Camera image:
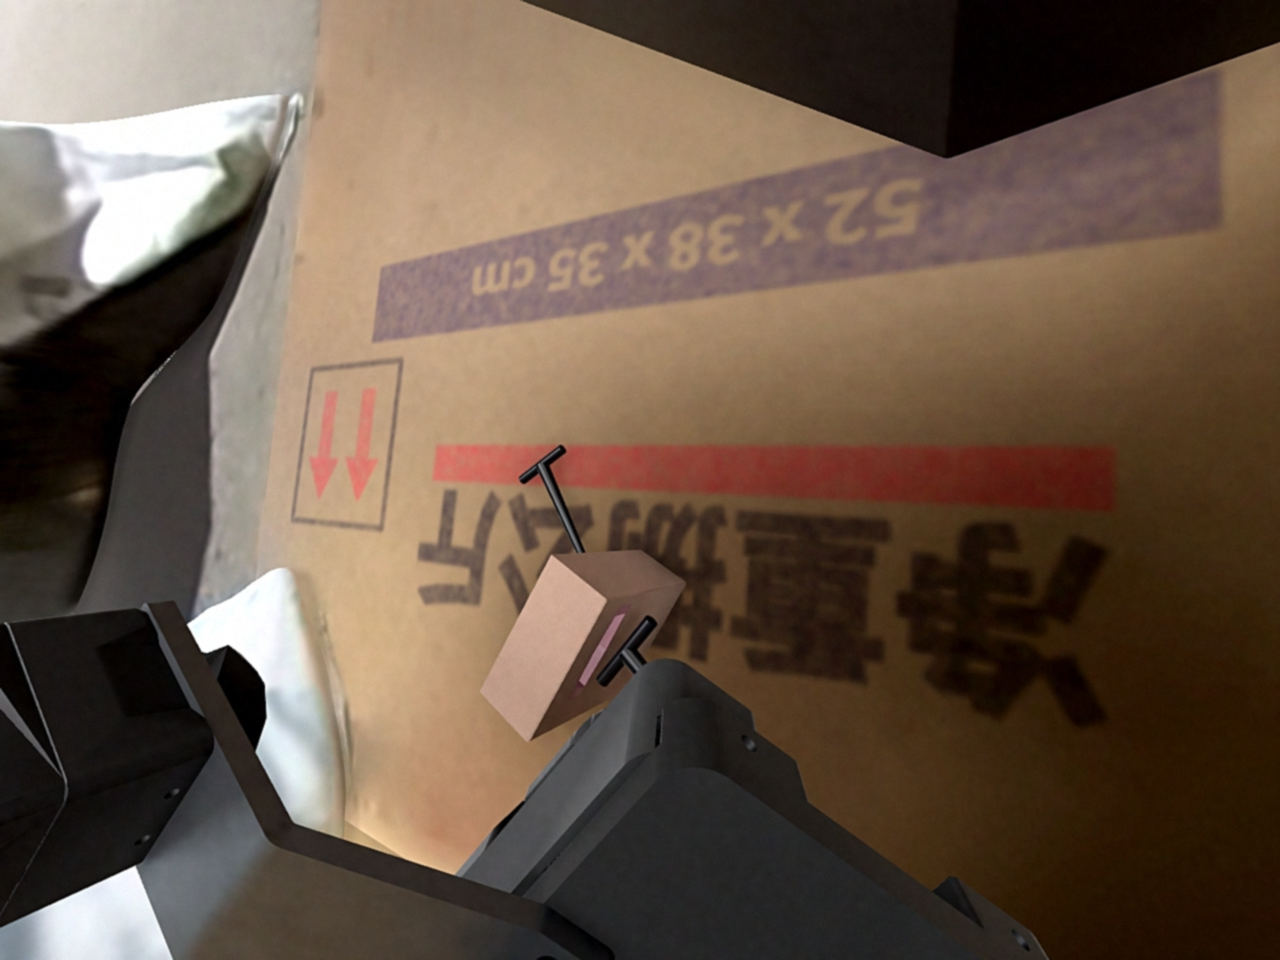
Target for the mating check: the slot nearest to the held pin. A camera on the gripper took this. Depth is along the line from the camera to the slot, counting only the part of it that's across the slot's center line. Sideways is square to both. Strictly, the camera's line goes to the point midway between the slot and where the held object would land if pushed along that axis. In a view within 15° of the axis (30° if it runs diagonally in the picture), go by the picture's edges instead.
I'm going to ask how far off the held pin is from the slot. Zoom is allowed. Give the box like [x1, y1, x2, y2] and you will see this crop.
[490, 520, 710, 740]
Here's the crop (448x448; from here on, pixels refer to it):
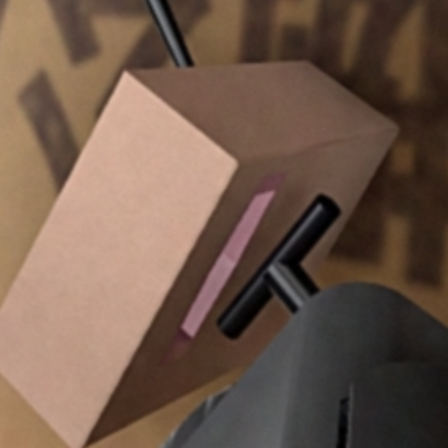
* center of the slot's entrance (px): [223, 268]
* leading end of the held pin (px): [268, 256]
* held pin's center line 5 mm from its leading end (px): [287, 280]
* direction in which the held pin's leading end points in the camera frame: [-0.63, -0.61, 0.48]
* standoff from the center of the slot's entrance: 6.0 mm
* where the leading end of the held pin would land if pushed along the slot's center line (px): [241, 233]

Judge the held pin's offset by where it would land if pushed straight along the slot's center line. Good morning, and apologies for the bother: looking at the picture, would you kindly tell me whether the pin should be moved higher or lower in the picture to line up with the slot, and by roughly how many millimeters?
Lower, by 6.2 mm

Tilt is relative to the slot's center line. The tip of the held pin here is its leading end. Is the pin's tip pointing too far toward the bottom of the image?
No

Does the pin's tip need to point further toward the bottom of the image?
Yes
